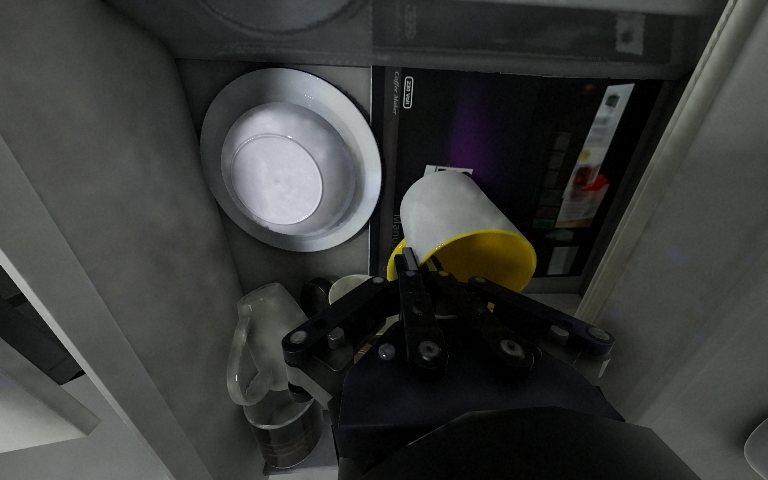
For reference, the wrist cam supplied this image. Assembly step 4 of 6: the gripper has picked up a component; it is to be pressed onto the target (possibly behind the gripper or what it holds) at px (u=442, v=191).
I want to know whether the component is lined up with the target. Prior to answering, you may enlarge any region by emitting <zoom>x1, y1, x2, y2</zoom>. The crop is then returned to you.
<zoom>210, 10, 670, 470</zoom>
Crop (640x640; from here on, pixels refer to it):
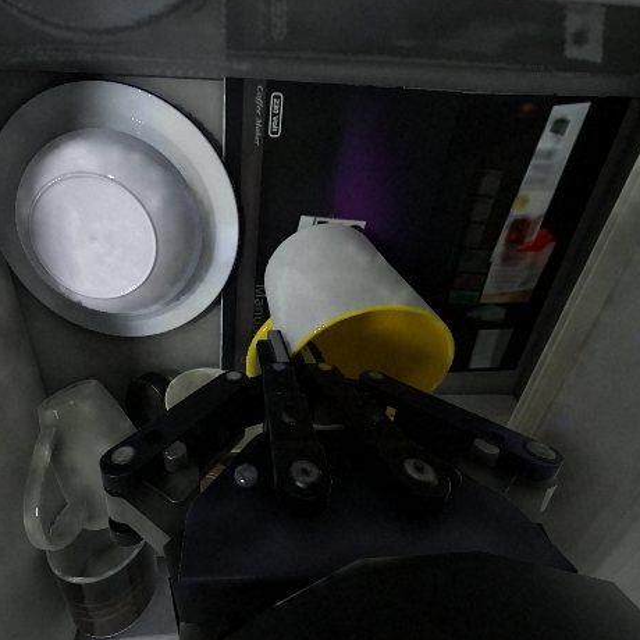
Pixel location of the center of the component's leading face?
(319, 276)
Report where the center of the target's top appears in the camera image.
(322, 253)
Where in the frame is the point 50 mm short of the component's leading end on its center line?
(339, 318)
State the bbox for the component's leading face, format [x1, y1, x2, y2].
[264, 222, 375, 320]
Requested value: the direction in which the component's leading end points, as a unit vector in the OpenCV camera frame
[-0.05, -0.60, 0.79]
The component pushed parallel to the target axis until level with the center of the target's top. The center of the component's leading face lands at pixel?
(313, 270)
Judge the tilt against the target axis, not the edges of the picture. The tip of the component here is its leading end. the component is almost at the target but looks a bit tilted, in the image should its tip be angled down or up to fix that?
its tip should be angled down.
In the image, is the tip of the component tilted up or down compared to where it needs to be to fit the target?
up
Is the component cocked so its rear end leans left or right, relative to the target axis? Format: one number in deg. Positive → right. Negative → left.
-1
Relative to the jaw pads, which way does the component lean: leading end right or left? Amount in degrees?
left, 1°
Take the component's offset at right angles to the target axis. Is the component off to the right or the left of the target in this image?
The left
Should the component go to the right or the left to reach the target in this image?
The right
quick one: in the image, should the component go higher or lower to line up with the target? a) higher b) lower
a
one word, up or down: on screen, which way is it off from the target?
down
